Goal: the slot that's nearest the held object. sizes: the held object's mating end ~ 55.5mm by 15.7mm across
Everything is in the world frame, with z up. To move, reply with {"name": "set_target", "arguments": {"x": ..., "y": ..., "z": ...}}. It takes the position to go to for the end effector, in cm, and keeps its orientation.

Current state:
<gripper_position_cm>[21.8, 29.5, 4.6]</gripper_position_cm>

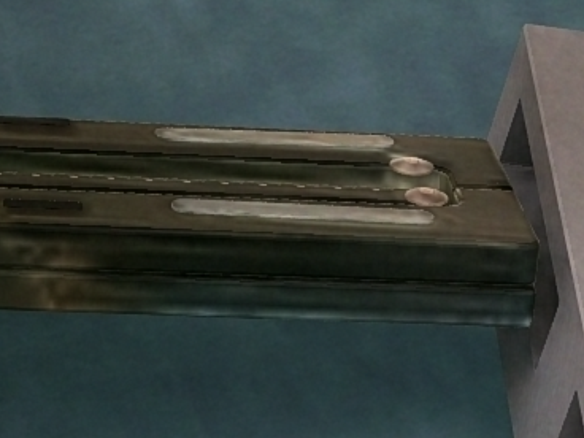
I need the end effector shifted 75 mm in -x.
{"name": "set_target", "arguments": {"x": 14.3, "y": 29.5, "z": 4.6}}
